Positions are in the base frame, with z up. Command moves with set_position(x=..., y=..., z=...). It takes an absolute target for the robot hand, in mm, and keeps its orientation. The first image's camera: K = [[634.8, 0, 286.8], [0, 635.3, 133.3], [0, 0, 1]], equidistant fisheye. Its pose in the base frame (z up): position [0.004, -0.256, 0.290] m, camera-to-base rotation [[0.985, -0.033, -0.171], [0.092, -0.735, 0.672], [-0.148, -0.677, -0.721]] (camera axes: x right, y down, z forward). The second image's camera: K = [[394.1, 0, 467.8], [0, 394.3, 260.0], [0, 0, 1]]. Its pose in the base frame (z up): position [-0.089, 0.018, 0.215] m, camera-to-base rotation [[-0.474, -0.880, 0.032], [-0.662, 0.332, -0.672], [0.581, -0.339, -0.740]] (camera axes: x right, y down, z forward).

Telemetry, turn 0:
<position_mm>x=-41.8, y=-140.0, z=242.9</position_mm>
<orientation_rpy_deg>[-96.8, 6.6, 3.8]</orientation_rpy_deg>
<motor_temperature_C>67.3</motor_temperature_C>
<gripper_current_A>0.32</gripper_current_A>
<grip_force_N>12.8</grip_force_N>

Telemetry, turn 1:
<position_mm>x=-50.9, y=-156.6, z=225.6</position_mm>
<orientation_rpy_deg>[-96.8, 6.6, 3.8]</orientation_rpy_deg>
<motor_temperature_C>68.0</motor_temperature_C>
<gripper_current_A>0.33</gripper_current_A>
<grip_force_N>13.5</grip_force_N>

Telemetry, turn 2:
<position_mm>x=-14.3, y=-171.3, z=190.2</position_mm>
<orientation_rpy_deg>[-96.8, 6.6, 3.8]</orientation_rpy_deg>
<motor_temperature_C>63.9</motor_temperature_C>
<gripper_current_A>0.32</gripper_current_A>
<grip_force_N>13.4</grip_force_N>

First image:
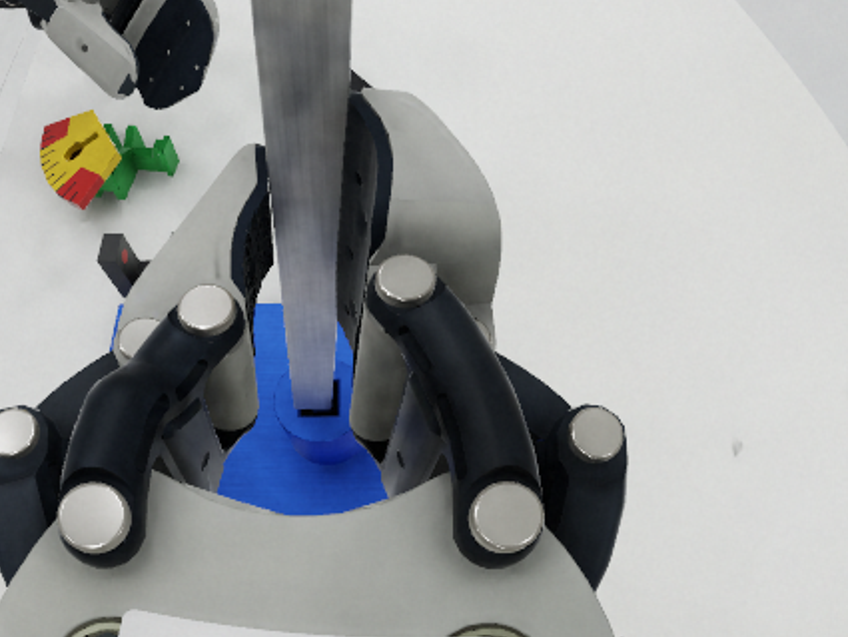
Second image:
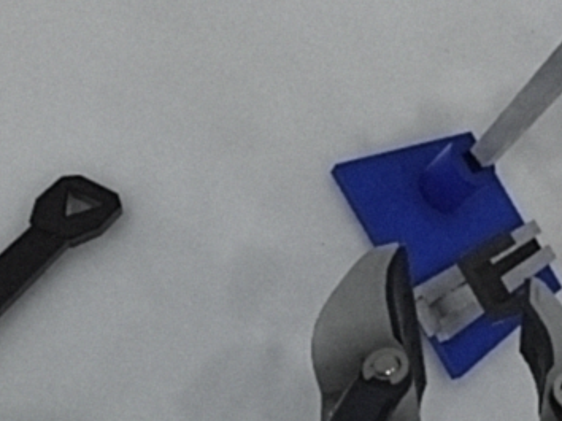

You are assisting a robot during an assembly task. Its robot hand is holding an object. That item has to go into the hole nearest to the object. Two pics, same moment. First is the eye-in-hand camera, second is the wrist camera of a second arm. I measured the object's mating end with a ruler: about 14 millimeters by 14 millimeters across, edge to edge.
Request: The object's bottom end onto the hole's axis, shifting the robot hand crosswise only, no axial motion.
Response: set_position(x=-12.5, y=-171.1, z=190.2)

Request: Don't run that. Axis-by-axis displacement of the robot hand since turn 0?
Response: x=27.5, y=-31.3, z=-52.7
